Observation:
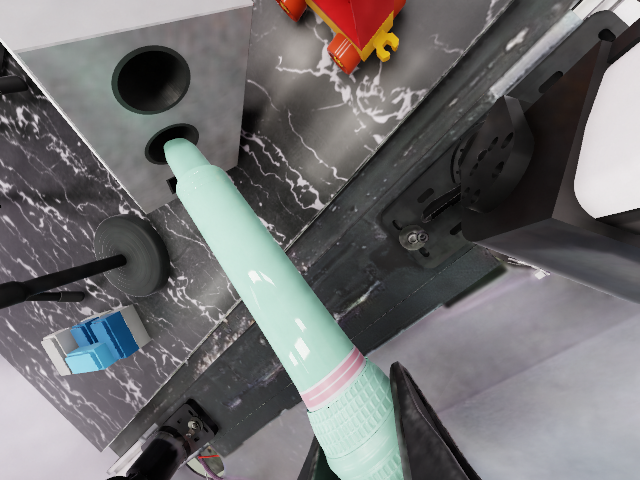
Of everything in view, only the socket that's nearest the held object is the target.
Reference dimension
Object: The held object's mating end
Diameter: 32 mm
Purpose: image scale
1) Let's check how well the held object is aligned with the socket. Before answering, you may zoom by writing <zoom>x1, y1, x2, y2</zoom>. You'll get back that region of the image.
<zoom>80, 50, 300, 270</zoom>
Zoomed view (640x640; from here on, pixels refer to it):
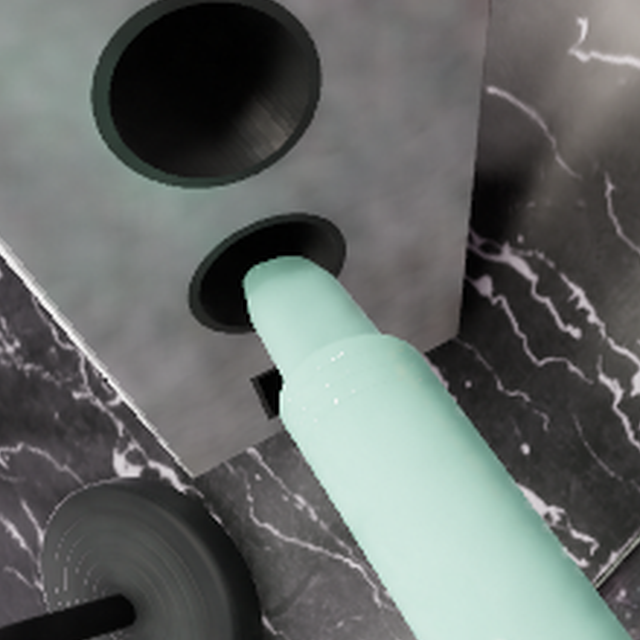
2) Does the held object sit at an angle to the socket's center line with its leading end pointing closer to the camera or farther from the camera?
farther
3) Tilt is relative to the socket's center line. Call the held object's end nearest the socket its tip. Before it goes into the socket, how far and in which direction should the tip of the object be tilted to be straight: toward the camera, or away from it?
16° toward the camera
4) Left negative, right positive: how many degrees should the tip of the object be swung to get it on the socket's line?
-5°
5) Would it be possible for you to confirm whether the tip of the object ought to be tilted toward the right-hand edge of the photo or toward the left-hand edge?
It ought to be tilted toward the left-hand edge.
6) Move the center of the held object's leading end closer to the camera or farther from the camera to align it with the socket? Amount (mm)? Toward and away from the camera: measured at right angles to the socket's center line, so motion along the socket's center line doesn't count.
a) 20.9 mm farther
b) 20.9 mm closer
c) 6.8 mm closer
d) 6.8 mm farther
d
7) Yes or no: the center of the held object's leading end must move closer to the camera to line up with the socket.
no
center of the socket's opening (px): [272, 276]
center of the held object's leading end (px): [281, 281]
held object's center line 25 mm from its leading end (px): [332, 356]
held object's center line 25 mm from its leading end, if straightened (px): [352, 365]
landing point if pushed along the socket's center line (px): [263, 260]
